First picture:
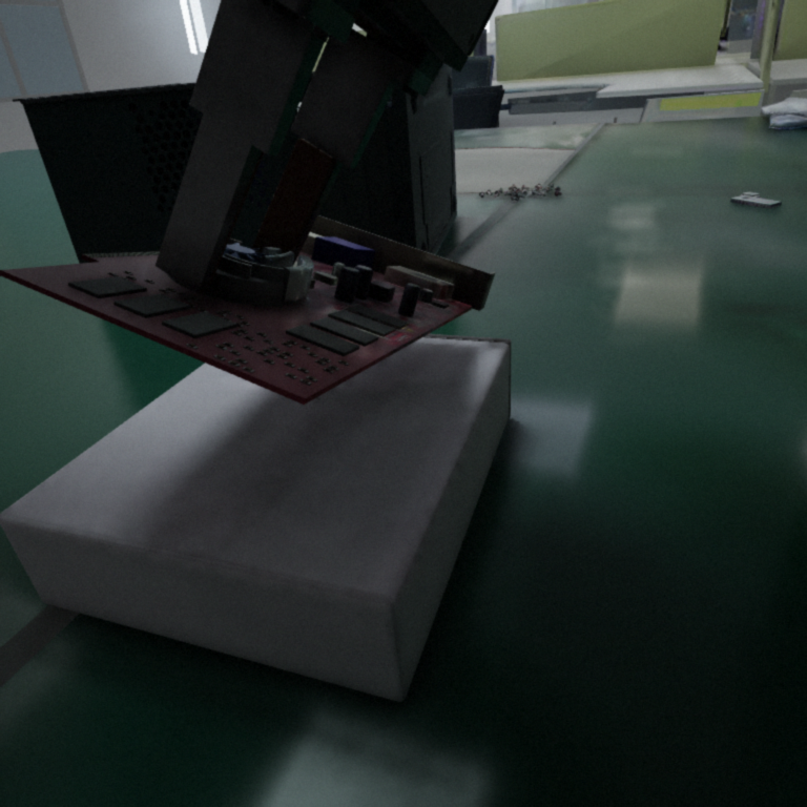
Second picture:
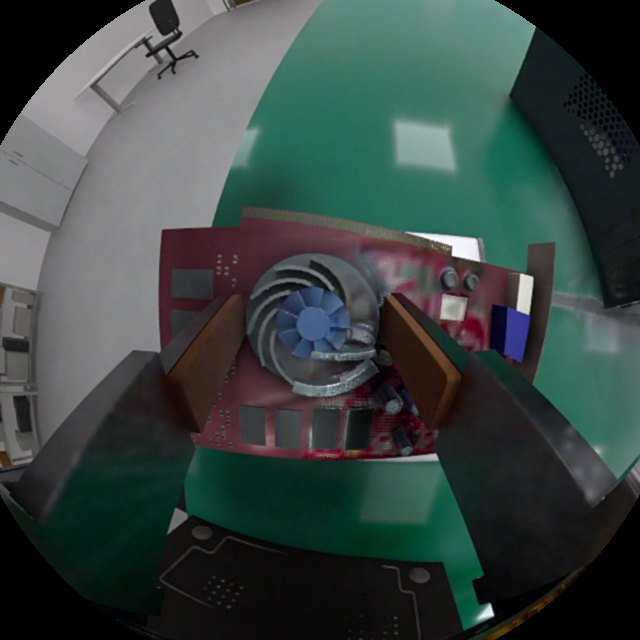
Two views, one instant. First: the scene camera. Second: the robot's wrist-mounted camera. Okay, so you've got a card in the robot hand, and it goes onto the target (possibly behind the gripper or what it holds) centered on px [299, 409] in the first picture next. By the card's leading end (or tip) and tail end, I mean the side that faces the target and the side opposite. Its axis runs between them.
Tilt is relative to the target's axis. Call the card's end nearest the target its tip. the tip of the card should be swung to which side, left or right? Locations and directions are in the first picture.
right

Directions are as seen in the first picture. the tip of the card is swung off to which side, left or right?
left

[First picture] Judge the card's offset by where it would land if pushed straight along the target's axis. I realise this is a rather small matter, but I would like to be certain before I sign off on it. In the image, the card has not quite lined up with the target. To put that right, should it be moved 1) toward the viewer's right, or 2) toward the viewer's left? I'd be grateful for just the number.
2

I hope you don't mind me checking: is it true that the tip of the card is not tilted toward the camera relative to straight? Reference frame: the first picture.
No

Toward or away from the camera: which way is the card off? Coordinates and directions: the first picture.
Away from the camera

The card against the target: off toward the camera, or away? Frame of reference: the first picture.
away

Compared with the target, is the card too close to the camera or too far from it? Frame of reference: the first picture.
Too far
